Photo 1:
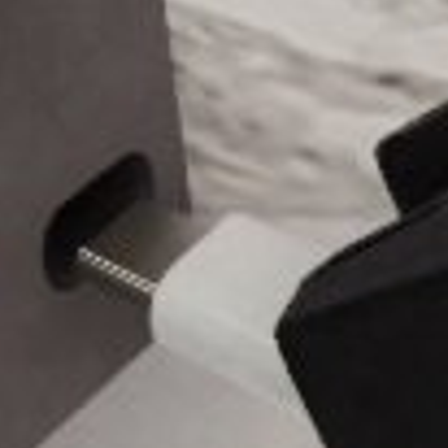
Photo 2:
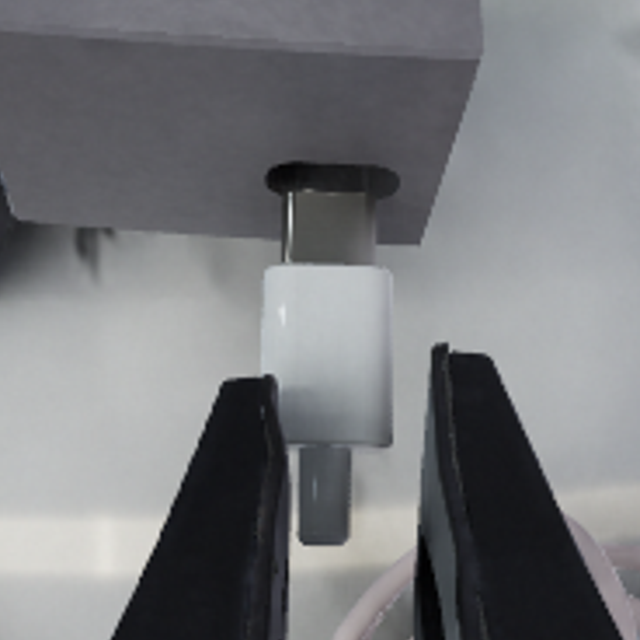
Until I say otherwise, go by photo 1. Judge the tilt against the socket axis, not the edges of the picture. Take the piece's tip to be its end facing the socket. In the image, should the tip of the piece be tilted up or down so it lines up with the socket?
down

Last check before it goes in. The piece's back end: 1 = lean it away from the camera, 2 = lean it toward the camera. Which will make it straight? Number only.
2

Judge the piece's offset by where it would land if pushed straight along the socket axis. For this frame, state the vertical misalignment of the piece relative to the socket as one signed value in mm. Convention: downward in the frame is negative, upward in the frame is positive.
-0.7 mm
